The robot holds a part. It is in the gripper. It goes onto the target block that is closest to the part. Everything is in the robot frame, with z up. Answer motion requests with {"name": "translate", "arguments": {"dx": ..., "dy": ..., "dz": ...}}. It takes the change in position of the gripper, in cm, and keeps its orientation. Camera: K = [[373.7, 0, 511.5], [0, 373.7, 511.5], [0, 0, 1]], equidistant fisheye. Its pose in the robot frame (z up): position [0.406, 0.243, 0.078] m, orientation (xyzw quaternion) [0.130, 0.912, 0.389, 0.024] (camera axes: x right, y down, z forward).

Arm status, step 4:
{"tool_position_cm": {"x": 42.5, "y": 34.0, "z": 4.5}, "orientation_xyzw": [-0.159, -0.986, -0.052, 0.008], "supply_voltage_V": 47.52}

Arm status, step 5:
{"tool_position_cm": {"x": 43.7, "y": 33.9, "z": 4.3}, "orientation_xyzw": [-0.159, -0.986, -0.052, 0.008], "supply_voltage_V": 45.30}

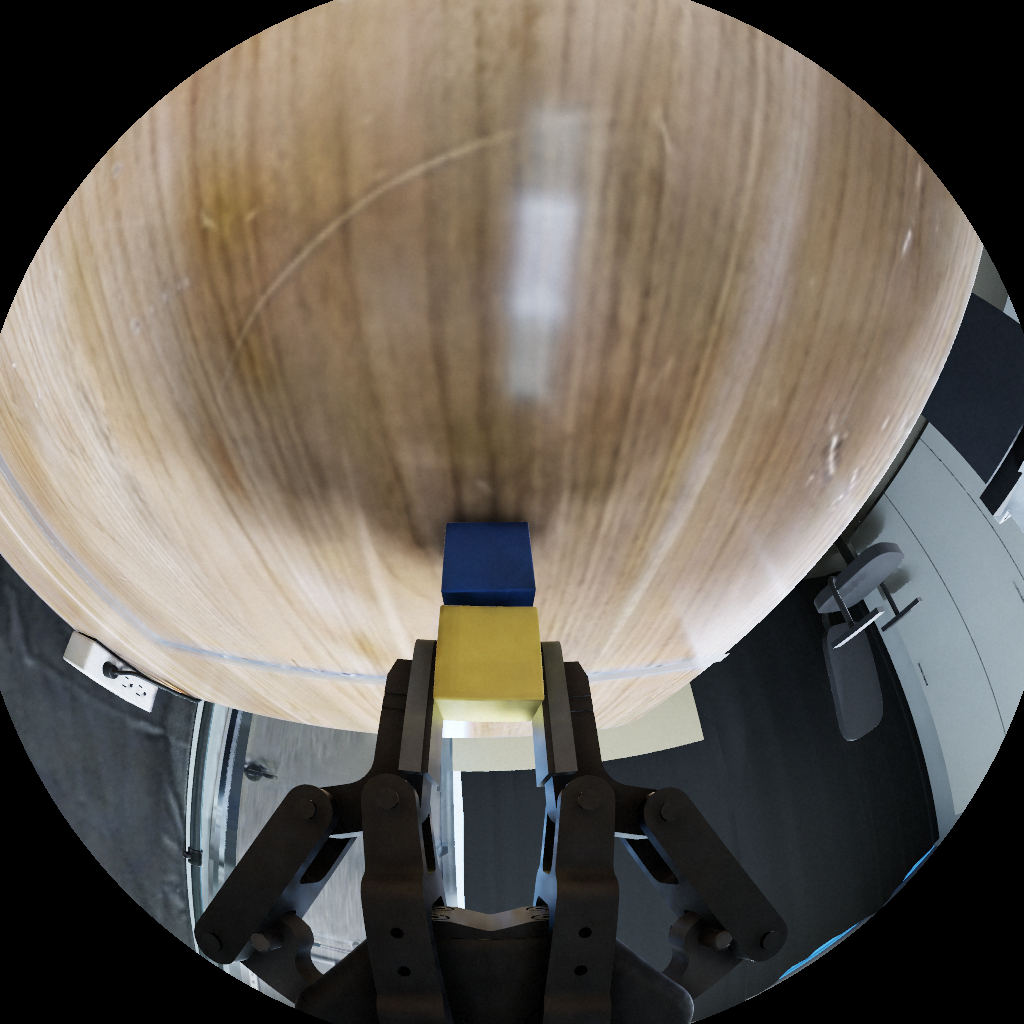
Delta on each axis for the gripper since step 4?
{"x": 1.2, "y": -0.1, "z": -0.2}
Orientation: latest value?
[-0.159, -0.986, -0.052, 0.008]
